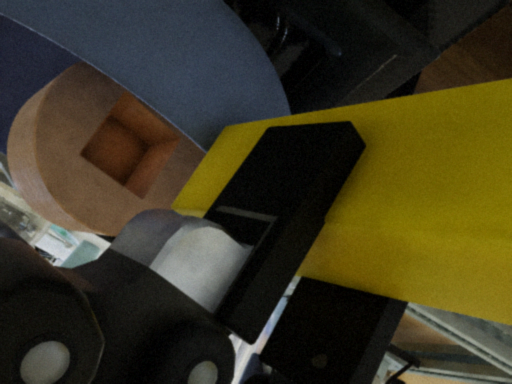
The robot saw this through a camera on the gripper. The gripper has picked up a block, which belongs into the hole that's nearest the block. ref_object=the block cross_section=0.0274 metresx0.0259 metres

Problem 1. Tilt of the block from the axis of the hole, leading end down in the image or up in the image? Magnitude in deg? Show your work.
Leading end at (229, 194)
50 mm back along its center line: (394, 200)
If it were straight, that would be at (393, 189)
The difference has a component of 11.4 px down in the image
At about 5.41 px/mm, that's 11.4 / 5.41 = 2.1 mm
Its back end leans asin(2.1 / 50) = 2° that way, so its leading end points up in the image
So: up, 2 degrees
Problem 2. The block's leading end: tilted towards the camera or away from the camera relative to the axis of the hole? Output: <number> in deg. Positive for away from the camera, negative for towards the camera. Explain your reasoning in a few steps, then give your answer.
Leading end at (229, 194)
50 mm back along its center line: (394, 200)
If it were straight, that would be at (393, 189)
The difference has a component of 0.3 px away from the camera
At about 3.1 px/mm, that's 0.3 / 3.1 = 0.1 mm
Its back end leans asin(0.1 / 50) = 0° that way
So: 0
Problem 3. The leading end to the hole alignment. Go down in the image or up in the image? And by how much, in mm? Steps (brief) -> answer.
Leading end at (229, 194), hole at (134, 145)
Gap along the axis ≈ 53.1 mm
Pushed straight in, it lands at (143, 197)
Its miss has a component of 52.5 px down in the image
Scale that way ≈ 2.75 px/mm
Offset = 52.5 / 2.75 = 19.1 mm
So: up, 19.1 mm
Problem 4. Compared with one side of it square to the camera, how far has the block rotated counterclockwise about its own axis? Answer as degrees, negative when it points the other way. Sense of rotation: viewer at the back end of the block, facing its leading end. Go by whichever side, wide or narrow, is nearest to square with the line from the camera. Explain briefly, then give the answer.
Across its leading end, its midline runs from (203, 236) to (253, 156)
Square to the camera, that would run from (228, 245) to (231, 144)
So it's rolled about 36° clockwise
So: -36
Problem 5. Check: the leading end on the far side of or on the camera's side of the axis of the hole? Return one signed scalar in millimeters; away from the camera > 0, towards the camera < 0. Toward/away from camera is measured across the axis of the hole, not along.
+0.3
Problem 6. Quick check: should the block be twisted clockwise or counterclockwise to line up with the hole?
counterclockwise
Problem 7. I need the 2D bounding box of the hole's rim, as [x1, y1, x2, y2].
[78, 90, 181, 200]
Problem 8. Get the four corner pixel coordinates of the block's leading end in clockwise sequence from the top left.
(225, 125), (279, 185), (234, 262), (168, 207)
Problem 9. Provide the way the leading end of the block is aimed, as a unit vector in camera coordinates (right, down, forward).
[-0.65, -0.02, 0.76]
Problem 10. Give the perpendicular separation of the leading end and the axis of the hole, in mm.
19.1 mm
